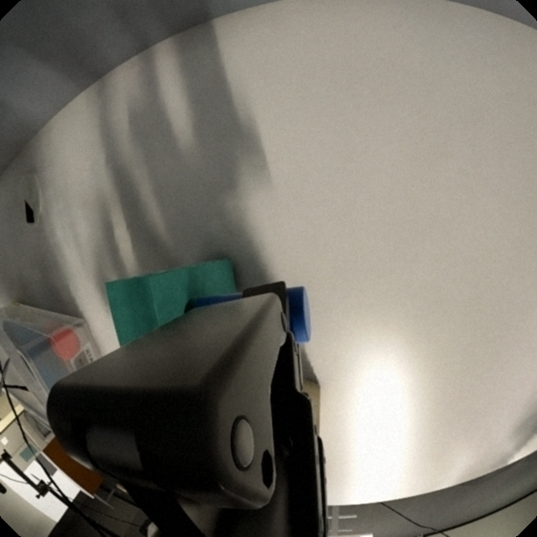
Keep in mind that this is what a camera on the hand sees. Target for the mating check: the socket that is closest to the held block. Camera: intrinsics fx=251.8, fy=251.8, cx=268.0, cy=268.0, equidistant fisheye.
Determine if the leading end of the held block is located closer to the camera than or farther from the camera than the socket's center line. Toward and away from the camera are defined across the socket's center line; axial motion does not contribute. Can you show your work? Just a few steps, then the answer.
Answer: Leading end at (203, 322), socket at (198, 322)
Gap along the axis ≈ 2.6 mm
Pushed straight in, it lands at (199, 322)
Its miss has a component of 1.9 px farther from the camera
Scale that way ≈ 0.86 px/mm
Offset = 1.9 / 0.86 = 2.2 mm
Final answer: Farther
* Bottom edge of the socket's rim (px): (200, 348)
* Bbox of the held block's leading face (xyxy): [190, 297, 215, 347]
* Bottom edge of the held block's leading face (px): (205, 347)
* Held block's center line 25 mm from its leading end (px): (243, 319)
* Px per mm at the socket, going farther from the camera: 0.9
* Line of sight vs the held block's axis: 61 degrees
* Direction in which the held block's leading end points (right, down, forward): [-0.96, 0.13, 0.24]
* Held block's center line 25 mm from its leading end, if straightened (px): (243, 319)
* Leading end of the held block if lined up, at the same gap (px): (201, 322)
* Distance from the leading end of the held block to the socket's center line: 2.2 mm
